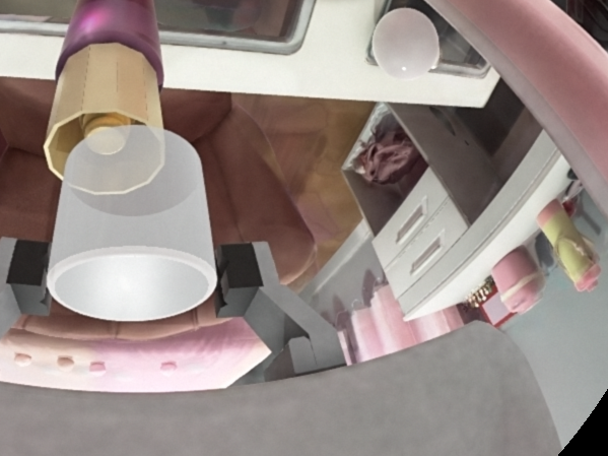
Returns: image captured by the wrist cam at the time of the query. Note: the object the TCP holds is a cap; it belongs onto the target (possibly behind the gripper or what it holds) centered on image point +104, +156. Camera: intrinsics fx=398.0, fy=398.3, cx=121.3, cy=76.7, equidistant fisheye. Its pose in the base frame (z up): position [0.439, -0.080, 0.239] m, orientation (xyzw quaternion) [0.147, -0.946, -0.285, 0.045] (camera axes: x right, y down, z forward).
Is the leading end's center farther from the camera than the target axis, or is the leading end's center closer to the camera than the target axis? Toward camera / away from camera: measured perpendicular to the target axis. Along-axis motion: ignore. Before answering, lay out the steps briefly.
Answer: Leading end at [133, 175], target at [104, 156]
Gap along the axis ≈ 3.1 mm
Pushed straight on, it lands at [133, 169]
Its miss has a component of 13.0 px farther from the camera
Scale that way ≈ 1.94 px/mm
Offset = 13.0 / 1.94 = 6.7 mm
=> farther
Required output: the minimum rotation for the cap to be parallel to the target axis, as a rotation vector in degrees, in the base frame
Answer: [1, -1, 0]
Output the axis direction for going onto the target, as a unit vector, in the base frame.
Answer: [0.00, 0.00, -1.00]
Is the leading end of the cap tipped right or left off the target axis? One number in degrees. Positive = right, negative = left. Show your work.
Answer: Leading end at [133, 175]
30 mm back along its center line: [133, 247]
If it were straight, that would be at [135, 247]
The difference has a component of 1.7 px left
At about 3.28 px/mm, that's 1.7 / 3.28 = 0.5 mm
Its back end leans asin(0.5 / 30) = 1° that way, so its leading end points right
=> 1
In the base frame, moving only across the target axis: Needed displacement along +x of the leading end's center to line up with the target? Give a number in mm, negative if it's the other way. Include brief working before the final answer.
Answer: Move right ≈ -10.1 mm, along [-0.95, -0.30, 0.00]
Move farther from the camera ≈ -6.7 mm, along [-0.30, 0.95, 0.00]
x: -10.1 × -0.95 + -6.7 × -0.3 = 11.6 mm
=> 11.6
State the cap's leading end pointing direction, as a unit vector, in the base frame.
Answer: [-0.01, -0.01, -1.00]
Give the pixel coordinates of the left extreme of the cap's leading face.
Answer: [65, 174]
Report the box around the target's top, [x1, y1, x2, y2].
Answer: [44, 108, 165, 195]
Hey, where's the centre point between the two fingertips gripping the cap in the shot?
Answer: [134, 253]
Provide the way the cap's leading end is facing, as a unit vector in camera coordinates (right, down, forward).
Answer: [0.02, -0.56, 0.83]
